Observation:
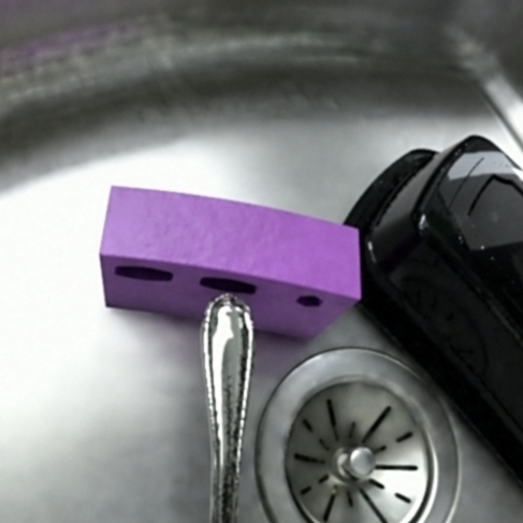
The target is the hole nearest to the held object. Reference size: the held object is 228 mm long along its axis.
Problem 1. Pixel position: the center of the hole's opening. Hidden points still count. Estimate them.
(229, 285)

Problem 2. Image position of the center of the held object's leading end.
(227, 295)

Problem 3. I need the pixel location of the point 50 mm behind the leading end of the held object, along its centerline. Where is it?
(227, 422)

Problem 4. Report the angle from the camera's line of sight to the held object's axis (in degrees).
66 degrees

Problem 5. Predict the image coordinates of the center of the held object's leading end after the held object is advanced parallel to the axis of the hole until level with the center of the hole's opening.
(228, 285)

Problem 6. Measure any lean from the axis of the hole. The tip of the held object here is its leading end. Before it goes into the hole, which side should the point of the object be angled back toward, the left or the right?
It should be angled back toward the right.

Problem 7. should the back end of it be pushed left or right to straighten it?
left

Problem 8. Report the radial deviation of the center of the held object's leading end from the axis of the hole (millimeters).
0.3 mm
